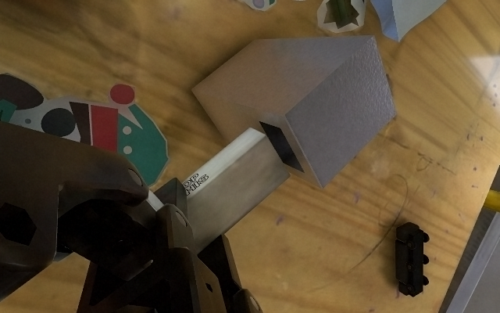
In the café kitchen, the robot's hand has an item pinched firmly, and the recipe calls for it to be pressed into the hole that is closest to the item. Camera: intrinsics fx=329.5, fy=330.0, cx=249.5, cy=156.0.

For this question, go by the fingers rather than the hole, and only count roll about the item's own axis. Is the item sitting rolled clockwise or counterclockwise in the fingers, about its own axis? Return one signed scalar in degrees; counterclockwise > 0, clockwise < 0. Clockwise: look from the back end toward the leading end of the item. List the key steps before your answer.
Across its leading end, its midline runs from (257, 130) to (282, 170)
Square in the fingers, that would run from (255, 129) to (285, 172)
So it's rolled about 11° clockwise
=> -11
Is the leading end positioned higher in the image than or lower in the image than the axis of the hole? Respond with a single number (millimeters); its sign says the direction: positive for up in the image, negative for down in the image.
1.9
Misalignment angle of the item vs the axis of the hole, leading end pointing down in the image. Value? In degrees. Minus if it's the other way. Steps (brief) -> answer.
Leading end at (270, 151)
30 mm back along its center line: (218, 195)
If it were straight, that would be at (220, 197)
The difference has a component of 2.9 px up in the image
At about 2.36 px/mm, that's 2.9 / 2.36 = 1.2 mm
Its back end leans asin(1.2 / 30) = 2° that way, so its leading end points down in the image
=> 2
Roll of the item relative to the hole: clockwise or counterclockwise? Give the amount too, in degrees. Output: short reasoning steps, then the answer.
Across its leading end, its midline runs from (257, 130) to (282, 170)
Matched to the hole, that would run from (258, 130) to (282, 170)
So it's rolled about 2° counterclockwise
=> 2° counterclockwise
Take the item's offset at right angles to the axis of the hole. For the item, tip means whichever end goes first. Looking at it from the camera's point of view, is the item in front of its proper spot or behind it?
behind
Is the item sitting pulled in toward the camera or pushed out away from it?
Pushed out away from the camera, 5.8 mm.
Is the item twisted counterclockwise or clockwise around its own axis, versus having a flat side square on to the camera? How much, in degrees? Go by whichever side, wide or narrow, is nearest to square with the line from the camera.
33° clockwise
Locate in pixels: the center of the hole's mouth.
(281, 147)
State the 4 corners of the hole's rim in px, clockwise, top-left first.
(258, 120), (280, 128), (305, 173), (283, 163)
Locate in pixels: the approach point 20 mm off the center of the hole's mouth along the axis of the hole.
(248, 178)
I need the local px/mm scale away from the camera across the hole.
0.8
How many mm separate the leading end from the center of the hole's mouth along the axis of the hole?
3.1 mm
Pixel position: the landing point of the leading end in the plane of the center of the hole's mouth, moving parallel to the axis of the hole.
(275, 146)
